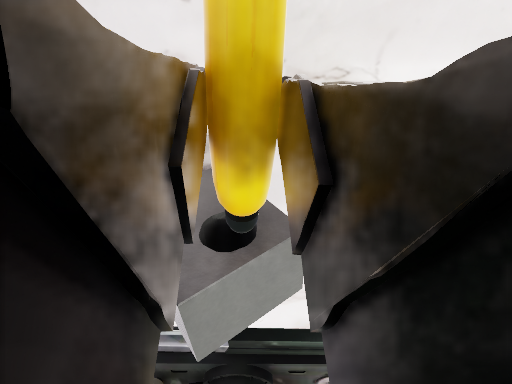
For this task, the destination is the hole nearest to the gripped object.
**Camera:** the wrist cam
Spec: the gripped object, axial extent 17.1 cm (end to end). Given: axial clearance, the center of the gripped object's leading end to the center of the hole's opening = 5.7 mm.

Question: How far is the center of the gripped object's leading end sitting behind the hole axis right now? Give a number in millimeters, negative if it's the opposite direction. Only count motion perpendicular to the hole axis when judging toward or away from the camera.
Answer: -4.3
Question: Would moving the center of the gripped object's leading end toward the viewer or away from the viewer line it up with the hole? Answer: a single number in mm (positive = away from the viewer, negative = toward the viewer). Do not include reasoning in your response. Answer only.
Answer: +4.3
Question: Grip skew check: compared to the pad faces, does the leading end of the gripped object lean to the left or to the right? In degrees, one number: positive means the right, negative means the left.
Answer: +1
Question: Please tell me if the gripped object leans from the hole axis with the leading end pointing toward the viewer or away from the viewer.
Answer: Away
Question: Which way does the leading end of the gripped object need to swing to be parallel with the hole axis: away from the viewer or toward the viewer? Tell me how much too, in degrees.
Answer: Toward, 8°
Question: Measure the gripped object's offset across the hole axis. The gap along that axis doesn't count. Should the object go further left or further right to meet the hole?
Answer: left
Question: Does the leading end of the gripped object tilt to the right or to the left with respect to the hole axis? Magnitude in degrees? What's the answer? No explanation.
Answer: Left, 5°
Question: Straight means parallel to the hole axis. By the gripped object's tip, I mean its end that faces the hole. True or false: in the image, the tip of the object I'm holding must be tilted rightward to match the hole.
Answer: True
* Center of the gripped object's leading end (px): x=241, y=224
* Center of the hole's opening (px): x=228, y=229
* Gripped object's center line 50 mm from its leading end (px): x=243, y=108
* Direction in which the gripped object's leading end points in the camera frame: [-0.04, 0.71, 0.71]
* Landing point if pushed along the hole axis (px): x=242, y=235
